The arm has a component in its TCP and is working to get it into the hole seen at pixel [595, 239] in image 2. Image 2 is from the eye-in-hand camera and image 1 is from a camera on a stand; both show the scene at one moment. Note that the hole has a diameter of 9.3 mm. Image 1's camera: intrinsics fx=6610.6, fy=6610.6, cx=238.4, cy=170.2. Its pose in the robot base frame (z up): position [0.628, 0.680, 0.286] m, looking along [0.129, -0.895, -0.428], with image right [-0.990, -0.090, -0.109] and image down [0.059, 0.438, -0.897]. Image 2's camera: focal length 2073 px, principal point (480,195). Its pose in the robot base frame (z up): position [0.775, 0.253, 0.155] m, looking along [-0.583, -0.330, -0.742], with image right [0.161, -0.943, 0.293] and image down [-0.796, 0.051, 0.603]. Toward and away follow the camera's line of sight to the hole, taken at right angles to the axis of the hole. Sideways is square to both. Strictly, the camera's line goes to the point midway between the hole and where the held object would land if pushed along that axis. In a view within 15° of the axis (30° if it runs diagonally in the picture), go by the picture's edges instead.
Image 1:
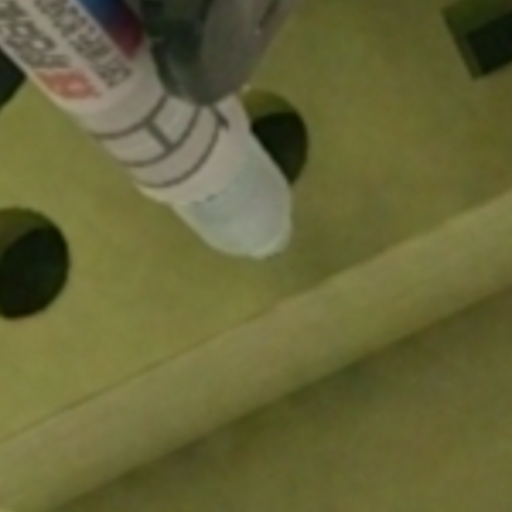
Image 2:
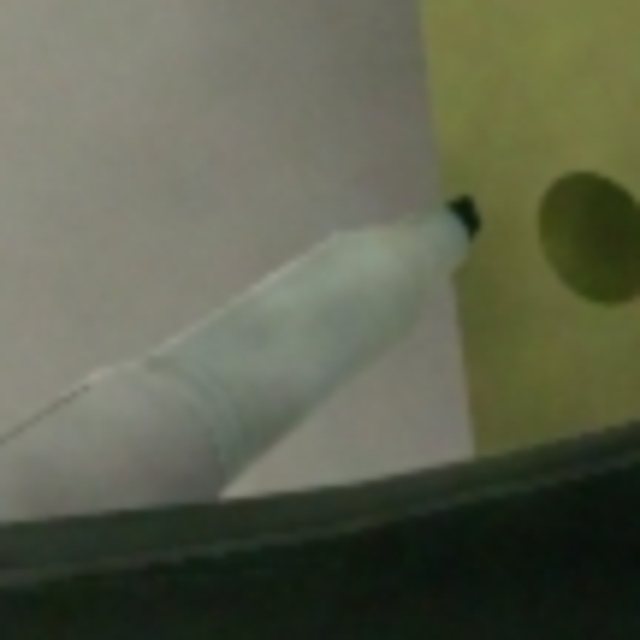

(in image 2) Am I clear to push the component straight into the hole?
No. Swing the component's tail end 4° toward the top of the picture and 3° further from the camera, pivoting on its leading end. Move the component 6 mm toward the bottom of the picture and 6 mm nearer to the camera. Then slide it straight in.
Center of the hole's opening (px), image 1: (252,145)
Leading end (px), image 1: (274,242)
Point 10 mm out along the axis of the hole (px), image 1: (227,126)
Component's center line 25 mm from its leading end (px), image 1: (208,167)
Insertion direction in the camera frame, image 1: [0.20, 0.15, 0.97]
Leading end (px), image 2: (472,212)
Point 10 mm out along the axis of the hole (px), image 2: (505,295)
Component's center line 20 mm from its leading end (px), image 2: (296,341)
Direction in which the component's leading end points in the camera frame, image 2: [0.52, -0.37, 0.77]
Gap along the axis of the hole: 2 mm
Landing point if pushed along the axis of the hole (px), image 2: (490,202)
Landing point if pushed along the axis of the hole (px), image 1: (279,246)
